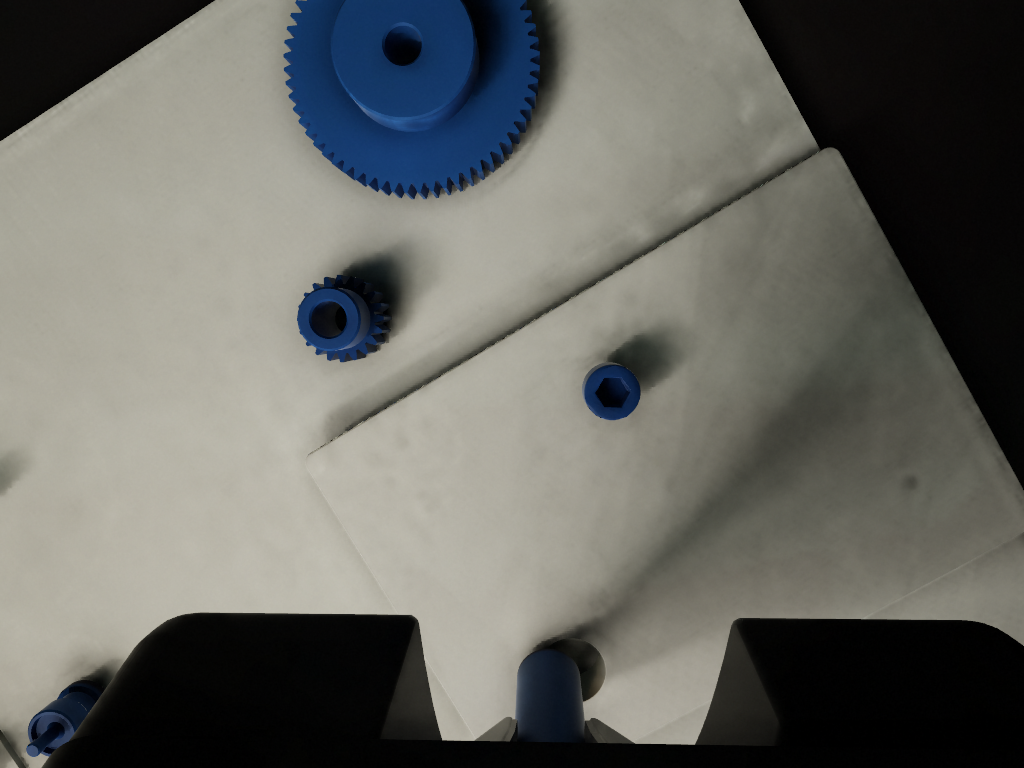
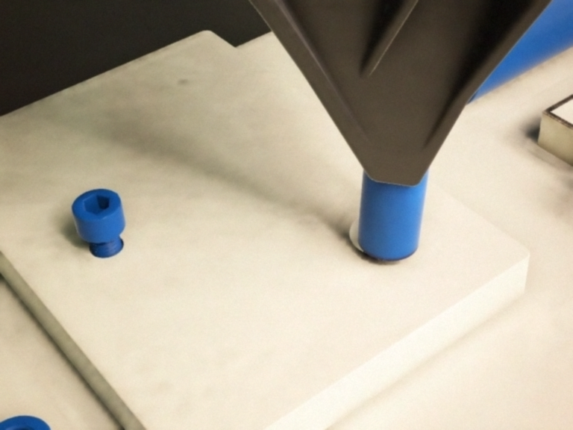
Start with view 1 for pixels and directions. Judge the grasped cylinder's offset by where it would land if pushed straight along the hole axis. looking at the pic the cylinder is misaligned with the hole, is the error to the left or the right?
to the left
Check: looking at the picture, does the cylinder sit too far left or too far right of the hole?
Too far left
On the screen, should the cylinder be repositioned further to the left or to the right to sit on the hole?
It should be repositioned further to the right.
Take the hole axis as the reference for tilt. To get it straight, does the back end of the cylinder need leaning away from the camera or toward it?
Toward the camera
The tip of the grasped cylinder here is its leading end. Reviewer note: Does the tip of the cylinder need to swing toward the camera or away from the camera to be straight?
The tip needs to swing 3.9° away from the camera.
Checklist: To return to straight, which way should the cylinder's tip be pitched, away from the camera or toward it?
The tip should be pitched 3.9° away from the camera.
